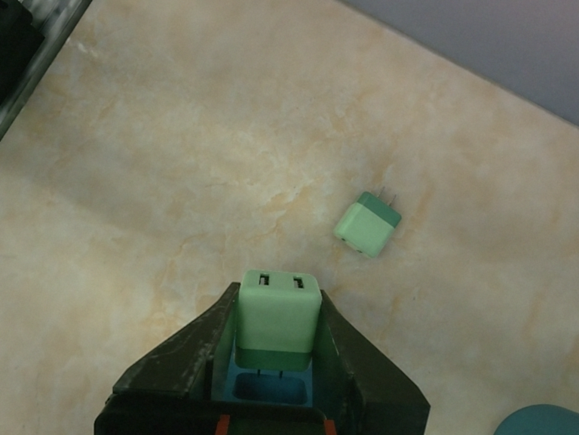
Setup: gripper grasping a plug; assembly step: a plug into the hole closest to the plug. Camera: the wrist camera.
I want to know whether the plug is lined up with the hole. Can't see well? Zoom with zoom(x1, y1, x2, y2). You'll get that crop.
zoom(150, 195, 390, 435)
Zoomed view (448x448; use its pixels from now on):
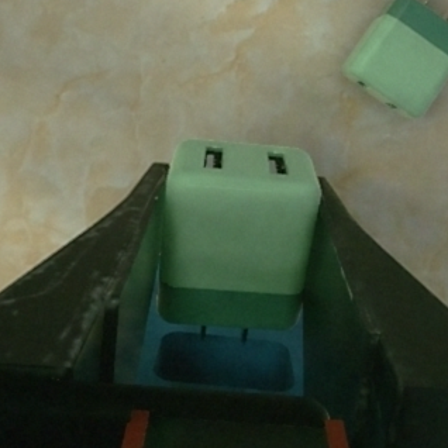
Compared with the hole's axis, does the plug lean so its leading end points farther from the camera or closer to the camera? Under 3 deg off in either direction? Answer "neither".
Farther
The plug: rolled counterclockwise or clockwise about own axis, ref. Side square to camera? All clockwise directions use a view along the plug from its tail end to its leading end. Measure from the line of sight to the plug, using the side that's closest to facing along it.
Counterclockwise
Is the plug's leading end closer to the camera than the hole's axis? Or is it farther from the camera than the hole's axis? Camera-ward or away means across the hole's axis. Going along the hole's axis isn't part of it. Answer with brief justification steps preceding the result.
Leading end at [222, 338], hole at [225, 358]
Gap along the axis ≈ 6.8 mm
Pushed straight in, it lands at [220, 361]
Its miss has a component of 3.3 px closer to the camera
Scale that way ≈ 1.81 px/mm
Offset = 3.3 / 1.81 = 1.8 mm
Final answer: Closer
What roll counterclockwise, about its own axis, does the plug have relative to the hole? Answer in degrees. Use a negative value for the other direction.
2
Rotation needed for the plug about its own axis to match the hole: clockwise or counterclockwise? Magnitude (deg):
Clockwise, 2 deg
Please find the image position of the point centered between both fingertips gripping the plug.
[236, 211]
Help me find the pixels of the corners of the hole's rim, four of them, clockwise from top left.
[164, 329], [287, 342], [297, 393], [150, 379]
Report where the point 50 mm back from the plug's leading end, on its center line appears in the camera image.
[240, 197]
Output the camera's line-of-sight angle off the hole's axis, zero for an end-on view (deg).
62 deg
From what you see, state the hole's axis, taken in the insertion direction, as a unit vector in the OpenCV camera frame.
[-0.12, 0.99, -0.09]
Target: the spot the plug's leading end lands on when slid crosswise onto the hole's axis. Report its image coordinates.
[227, 336]
